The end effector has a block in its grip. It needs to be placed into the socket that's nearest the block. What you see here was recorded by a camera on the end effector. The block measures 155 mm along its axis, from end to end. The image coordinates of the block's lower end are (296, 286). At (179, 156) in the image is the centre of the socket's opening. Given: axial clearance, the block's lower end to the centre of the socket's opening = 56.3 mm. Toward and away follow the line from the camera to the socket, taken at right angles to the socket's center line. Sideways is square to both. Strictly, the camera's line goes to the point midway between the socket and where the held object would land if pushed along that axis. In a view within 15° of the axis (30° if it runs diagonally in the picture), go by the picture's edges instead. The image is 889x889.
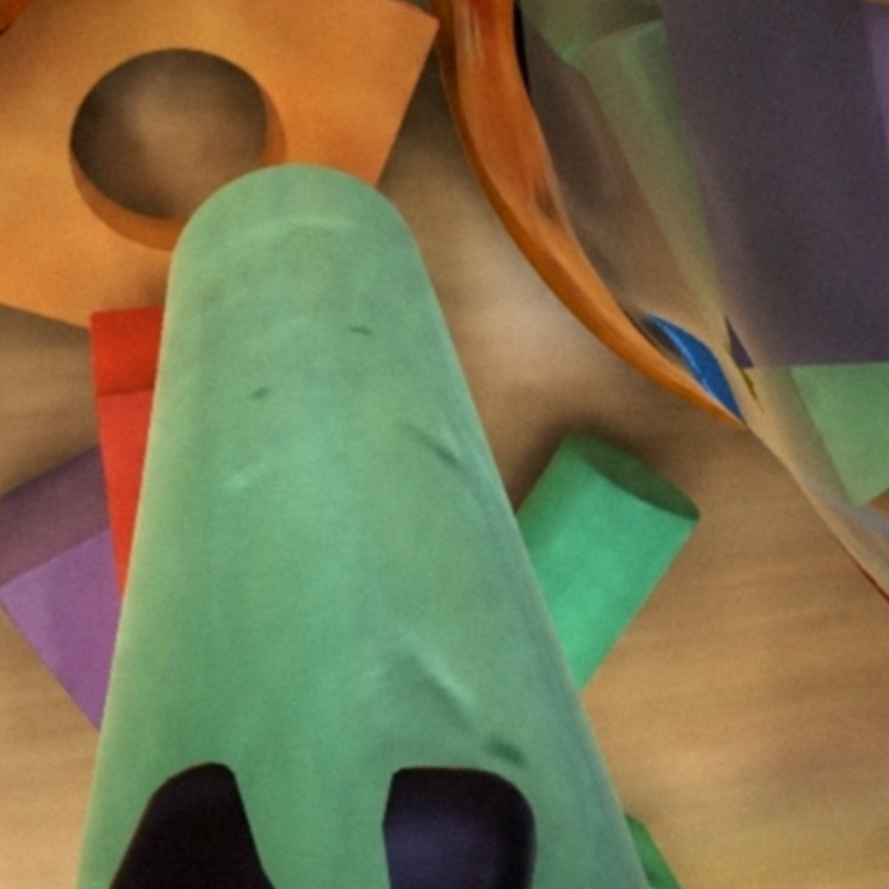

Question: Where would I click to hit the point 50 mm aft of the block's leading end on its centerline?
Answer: (314, 451)
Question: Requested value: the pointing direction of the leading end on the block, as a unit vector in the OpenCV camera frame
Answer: [-0.07, -0.49, 0.87]
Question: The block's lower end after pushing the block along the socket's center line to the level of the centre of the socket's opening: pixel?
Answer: (240, 181)
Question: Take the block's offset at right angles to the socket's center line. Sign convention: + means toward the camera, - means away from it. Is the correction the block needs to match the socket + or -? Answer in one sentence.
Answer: The correction is +.
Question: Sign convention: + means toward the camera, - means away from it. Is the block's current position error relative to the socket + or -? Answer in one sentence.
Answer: The error is -.
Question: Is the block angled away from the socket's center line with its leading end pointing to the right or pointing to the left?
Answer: Right
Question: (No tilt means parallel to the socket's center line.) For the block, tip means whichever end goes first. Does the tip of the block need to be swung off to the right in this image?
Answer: No.
